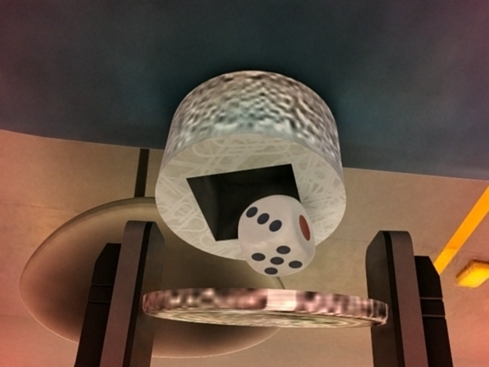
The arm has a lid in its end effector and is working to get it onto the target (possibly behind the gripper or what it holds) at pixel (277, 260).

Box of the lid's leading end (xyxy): [143, 287, 388, 314]
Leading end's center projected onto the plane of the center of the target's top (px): (265, 253)
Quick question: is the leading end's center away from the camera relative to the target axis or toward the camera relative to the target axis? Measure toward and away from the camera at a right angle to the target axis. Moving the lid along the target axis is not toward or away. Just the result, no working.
Toward
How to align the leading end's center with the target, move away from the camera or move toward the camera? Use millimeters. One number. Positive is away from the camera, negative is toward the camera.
3
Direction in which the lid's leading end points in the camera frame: [0.04, -0.94, 0.34]
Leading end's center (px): (264, 303)
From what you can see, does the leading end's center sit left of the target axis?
Yes
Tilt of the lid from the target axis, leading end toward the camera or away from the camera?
Toward
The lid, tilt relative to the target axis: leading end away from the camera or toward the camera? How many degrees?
Toward, 24°
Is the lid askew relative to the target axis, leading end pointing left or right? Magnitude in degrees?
Right, 1°
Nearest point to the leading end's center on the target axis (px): (276, 310)
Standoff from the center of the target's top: 15 mm
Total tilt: 24°
